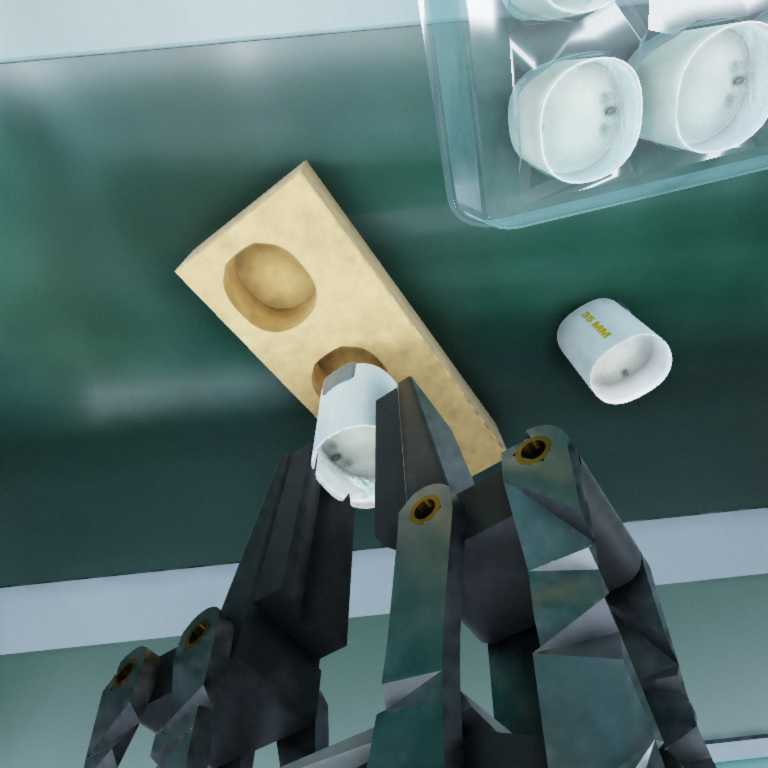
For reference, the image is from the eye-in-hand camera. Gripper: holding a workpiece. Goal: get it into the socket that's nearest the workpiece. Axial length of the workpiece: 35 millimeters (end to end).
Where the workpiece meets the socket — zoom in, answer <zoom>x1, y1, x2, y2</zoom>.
<zoom>230, 290, 480, 540</zoom>
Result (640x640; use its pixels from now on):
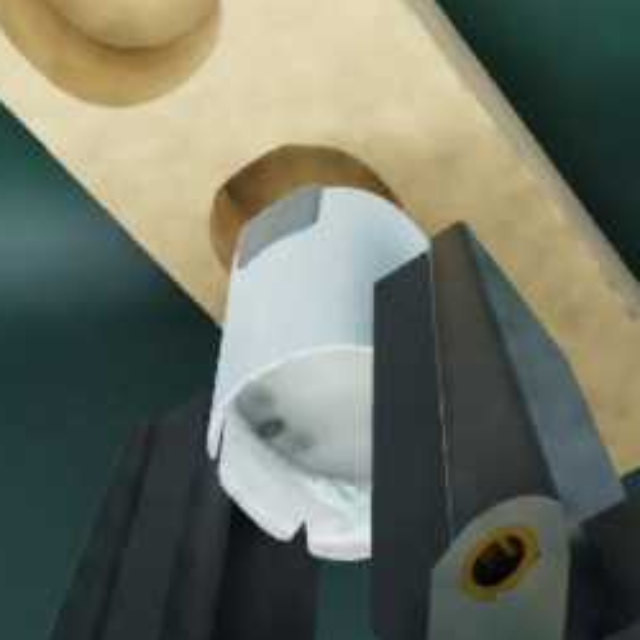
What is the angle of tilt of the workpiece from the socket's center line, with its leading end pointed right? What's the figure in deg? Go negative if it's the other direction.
1
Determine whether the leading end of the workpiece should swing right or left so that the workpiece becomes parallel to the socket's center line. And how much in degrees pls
Left, 1°
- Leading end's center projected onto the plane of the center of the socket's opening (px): (336, 196)
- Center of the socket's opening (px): (312, 237)
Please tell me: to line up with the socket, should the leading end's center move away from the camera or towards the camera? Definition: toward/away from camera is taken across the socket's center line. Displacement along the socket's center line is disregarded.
Away
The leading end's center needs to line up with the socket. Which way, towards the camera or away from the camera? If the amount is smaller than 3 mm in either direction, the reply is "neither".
Away
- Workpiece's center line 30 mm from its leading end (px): (343, 425)
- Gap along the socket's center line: 22 mm
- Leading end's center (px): (341, 279)
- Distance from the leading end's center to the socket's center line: 8 mm
